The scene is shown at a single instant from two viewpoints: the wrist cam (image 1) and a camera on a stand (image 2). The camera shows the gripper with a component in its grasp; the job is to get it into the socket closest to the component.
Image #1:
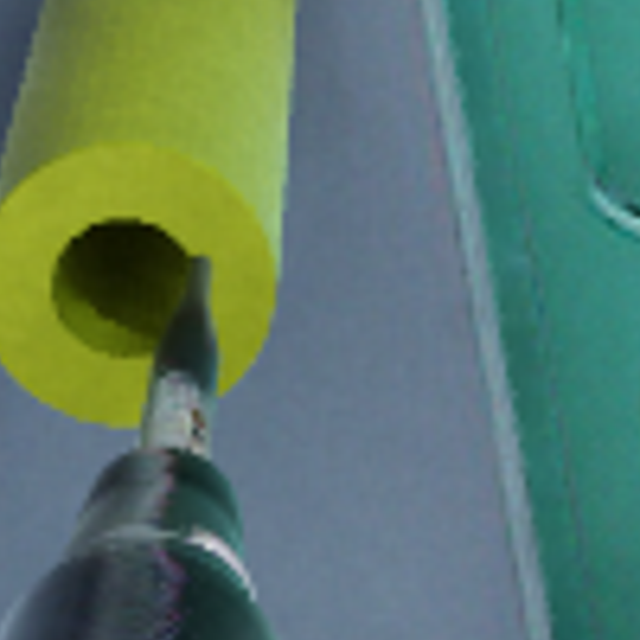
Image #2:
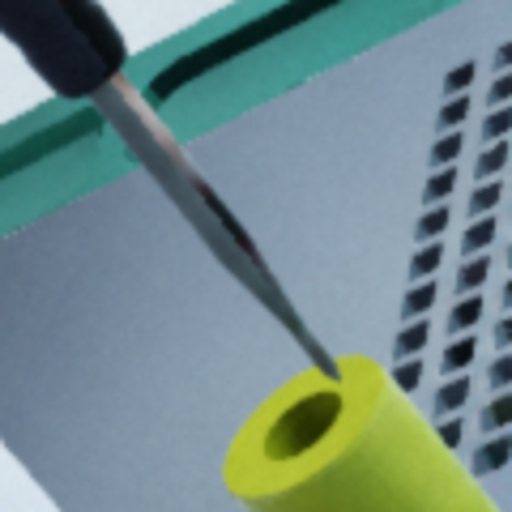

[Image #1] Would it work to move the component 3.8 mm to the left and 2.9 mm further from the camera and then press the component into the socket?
Not yet. Tilt the component's back end 2.0° further from the camera, pivoting on its leading end. Then make that move, and guide it straight in.
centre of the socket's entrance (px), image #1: (124, 288)
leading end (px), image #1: (201, 259)
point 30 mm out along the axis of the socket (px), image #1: (85, 526)
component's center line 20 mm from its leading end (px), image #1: (181, 394)
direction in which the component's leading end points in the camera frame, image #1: [0.05, -0.22, 0.97]
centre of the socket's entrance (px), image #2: (302, 425)
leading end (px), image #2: (339, 380)
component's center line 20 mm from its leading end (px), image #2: (200, 204)
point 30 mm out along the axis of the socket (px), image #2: (88, 169)
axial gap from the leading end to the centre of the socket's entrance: 1.5 mm
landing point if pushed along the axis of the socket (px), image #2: (349, 393)
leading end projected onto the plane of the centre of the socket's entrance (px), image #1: (202, 249)
